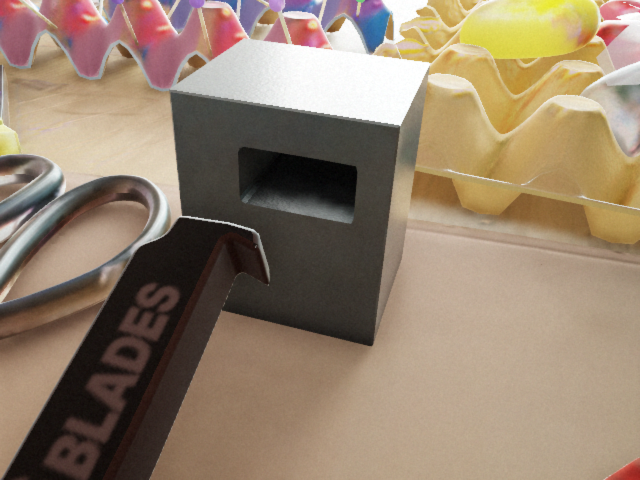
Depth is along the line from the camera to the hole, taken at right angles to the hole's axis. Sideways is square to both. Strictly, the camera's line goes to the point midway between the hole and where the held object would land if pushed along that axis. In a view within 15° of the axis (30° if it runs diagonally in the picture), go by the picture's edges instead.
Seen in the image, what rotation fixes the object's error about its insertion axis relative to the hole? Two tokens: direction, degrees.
clockwise 6
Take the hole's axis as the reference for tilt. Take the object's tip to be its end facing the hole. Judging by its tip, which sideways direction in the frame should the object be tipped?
Right
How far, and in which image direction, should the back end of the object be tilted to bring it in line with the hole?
10° to the left
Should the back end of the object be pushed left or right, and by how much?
Left, 10°
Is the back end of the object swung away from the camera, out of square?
Yes
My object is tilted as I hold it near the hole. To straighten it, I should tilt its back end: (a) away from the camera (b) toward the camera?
b
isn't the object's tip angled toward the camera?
yes
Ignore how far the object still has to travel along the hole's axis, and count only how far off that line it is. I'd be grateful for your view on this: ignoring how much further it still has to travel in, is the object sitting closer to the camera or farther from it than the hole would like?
farther
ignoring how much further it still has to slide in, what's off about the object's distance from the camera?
it's too far
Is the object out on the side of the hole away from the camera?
Yes
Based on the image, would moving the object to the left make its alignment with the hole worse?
Yes
